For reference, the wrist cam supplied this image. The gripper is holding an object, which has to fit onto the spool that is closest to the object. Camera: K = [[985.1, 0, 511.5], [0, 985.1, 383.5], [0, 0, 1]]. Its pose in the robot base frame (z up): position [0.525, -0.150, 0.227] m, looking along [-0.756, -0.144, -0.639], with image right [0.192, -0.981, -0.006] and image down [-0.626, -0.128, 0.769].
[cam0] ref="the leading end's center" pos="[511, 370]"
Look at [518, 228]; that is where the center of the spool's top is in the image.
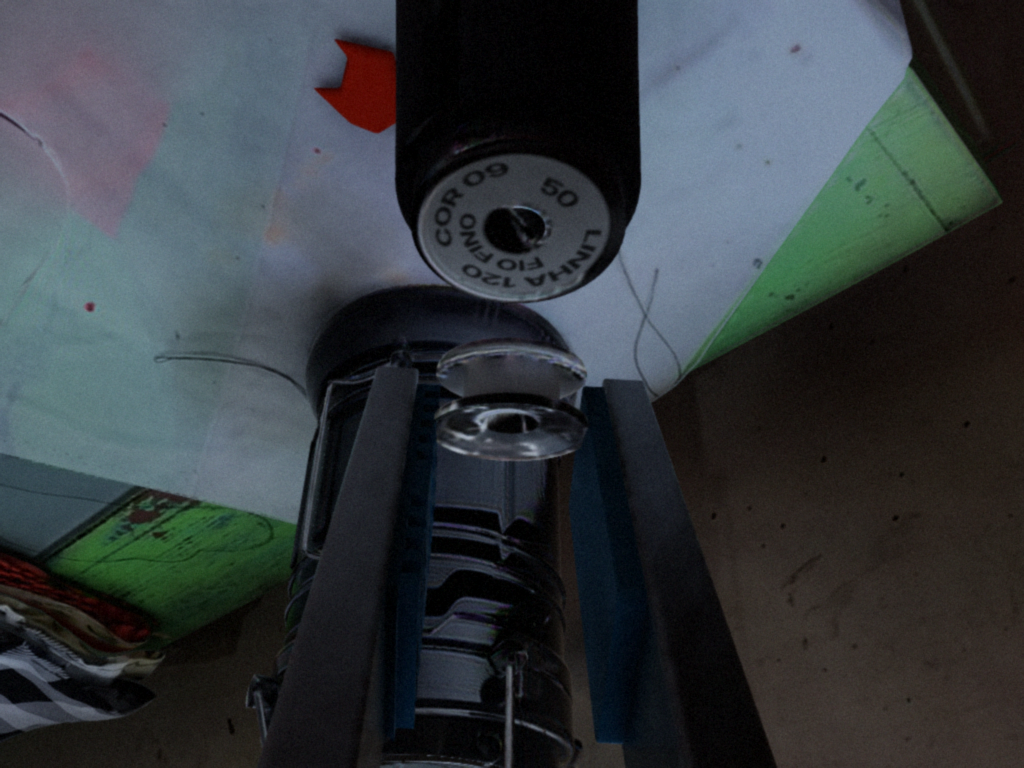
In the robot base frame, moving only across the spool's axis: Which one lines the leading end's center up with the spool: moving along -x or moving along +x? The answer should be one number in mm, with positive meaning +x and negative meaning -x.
7.8
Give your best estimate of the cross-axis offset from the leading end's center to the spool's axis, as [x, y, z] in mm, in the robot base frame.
[7.8, 0.6, 0.0]
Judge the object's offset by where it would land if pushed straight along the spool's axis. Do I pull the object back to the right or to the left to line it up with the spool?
right
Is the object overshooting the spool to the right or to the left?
left
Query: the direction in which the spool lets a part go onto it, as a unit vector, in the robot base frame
[0.00, 0.00, -1.00]
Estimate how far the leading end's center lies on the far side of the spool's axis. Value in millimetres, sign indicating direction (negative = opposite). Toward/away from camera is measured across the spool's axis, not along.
7.8
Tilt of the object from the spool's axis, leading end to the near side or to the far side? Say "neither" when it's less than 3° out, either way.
near side
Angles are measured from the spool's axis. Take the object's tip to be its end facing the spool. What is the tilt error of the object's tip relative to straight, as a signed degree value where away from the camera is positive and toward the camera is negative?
-15.8°
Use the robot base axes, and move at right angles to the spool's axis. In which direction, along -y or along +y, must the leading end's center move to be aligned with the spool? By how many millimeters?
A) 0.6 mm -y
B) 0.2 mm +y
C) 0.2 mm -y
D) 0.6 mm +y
D
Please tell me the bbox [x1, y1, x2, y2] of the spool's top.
[411, 139, 626, 304]
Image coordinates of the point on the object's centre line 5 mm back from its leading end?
[510, 403]
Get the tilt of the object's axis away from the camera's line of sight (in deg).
65.3°
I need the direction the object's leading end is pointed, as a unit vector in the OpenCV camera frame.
[0.02, -0.91, 0.41]
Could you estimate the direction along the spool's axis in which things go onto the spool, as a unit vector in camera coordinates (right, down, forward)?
[0.01, -0.77, 0.64]
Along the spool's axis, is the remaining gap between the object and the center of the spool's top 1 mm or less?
no
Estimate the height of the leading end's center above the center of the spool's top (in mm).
20.8 mm
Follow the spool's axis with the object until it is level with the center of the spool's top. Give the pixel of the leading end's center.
[512, 267]
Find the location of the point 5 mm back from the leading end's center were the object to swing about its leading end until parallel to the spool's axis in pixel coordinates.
[511, 398]
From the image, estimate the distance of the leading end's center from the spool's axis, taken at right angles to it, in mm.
7.8 mm
